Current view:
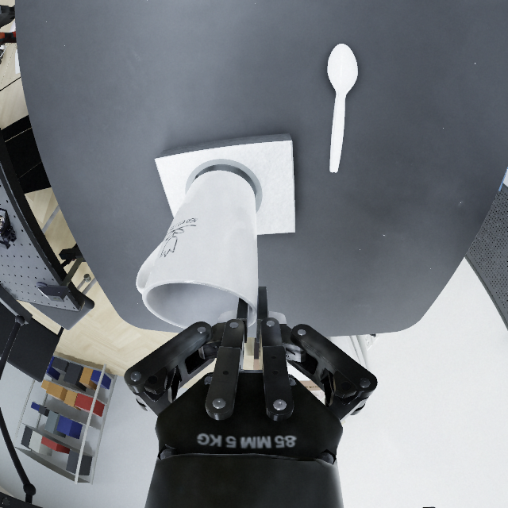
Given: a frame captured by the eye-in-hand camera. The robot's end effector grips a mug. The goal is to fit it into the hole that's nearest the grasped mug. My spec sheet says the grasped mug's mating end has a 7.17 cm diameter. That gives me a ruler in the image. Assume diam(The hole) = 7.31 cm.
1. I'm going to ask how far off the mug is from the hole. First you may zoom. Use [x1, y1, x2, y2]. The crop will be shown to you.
[60, 110, 330, 380]
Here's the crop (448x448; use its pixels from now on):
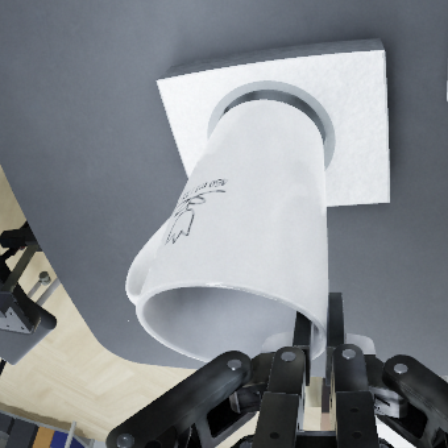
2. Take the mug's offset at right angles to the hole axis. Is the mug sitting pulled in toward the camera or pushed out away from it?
Pulled in toward the camera, 4 mm.
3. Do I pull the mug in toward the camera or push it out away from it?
Push it out away from the camera, 4 mm.
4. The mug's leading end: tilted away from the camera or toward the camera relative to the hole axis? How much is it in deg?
Toward, 9°
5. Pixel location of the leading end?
(268, 144)
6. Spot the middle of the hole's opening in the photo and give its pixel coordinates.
(270, 141)
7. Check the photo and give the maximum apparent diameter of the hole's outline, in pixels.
111 px
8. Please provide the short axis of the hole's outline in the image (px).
96 px
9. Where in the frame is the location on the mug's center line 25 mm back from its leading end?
(262, 171)
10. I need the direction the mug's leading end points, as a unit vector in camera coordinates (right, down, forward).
[0.04, -0.78, 0.62]
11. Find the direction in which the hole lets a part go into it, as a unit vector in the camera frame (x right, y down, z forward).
[0.03, -0.67, 0.74]
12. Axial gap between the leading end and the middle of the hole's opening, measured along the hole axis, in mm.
12 mm
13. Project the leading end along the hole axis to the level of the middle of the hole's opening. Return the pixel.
(270, 135)
